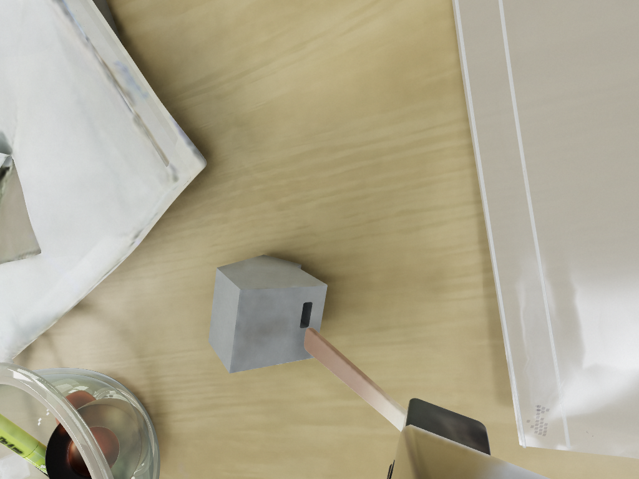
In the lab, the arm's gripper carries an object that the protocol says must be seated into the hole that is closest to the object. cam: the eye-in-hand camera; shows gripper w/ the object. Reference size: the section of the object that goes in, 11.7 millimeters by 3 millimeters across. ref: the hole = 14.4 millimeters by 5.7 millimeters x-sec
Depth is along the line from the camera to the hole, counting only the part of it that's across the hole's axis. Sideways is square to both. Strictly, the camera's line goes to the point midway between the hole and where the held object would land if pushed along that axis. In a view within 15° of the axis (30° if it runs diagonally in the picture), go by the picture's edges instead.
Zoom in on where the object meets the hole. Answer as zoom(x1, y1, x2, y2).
zoom(230, 270, 340, 380)
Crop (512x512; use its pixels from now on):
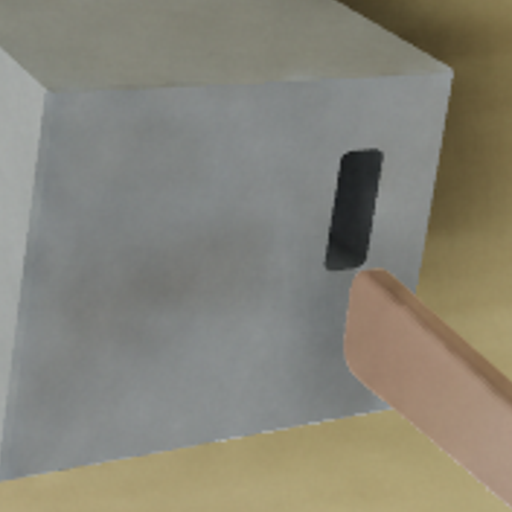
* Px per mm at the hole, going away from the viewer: 6.8
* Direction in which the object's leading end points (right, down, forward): [-0.54, -0.23, 0.81]
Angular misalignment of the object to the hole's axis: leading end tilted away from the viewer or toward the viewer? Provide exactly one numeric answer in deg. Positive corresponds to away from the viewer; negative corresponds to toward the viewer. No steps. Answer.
0
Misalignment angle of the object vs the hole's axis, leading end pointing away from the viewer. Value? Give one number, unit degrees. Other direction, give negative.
0
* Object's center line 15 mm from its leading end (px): (436, 380)
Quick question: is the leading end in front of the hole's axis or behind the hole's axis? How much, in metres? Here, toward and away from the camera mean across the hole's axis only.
0.0039 m in front
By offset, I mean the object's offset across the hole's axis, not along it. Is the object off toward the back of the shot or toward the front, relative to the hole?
Toward the front
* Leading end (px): (356, 311)
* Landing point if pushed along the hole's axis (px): (287, 251)
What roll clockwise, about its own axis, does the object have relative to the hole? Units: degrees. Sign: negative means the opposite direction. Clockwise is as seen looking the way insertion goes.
-2
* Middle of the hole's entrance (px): (353, 210)
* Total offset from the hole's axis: 0.0090 m
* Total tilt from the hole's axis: 0°
